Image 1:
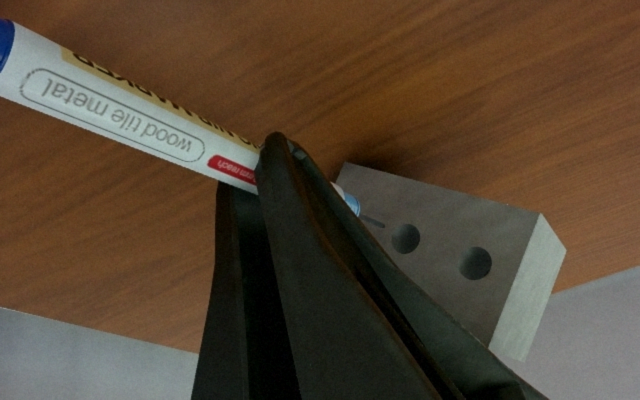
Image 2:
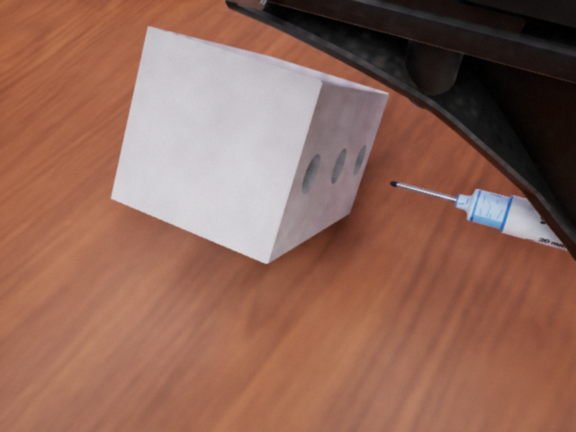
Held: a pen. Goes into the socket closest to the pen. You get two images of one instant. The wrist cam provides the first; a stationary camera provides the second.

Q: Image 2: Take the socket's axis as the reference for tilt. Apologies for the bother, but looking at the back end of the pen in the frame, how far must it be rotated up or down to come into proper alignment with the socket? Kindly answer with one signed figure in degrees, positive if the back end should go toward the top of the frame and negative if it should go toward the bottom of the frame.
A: -5°
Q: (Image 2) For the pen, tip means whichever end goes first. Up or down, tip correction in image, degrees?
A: Up 5°
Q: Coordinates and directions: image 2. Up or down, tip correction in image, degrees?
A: Up 5°
